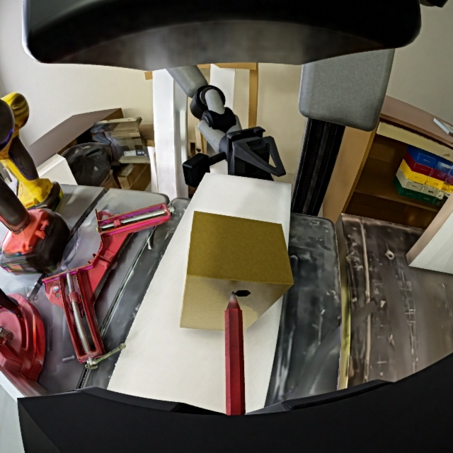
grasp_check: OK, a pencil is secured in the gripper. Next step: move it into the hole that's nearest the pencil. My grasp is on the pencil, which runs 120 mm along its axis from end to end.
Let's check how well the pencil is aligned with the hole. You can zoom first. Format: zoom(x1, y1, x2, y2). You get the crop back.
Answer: zoom(170, 270, 280, 380)
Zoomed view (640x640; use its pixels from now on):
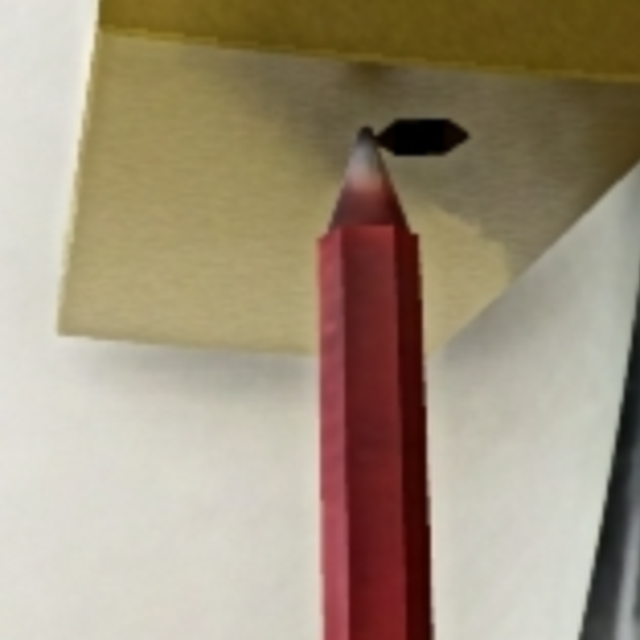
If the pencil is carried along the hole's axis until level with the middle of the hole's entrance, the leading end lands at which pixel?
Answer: [364, 110]
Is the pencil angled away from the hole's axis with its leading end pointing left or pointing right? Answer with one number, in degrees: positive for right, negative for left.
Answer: 0
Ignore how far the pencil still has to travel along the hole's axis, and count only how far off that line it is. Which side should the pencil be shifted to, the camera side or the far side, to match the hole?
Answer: The far side, 6.3 mm.
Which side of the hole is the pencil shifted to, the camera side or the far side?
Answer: The camera side, 6.3 mm.
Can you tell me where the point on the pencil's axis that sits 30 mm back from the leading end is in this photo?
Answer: [374, 475]
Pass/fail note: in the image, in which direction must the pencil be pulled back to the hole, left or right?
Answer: Right
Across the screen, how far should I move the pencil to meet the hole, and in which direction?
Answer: 4.9 mm to the right
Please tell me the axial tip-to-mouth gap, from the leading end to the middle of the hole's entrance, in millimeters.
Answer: 1.5 mm
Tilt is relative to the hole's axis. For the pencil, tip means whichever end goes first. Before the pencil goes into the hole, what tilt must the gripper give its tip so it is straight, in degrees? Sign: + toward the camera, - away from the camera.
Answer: -6°
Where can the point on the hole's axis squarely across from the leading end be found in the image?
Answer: [421, 152]
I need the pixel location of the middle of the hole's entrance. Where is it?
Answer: [421, 138]
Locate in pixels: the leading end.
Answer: [365, 125]
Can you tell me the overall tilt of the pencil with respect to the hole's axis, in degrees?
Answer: 6°
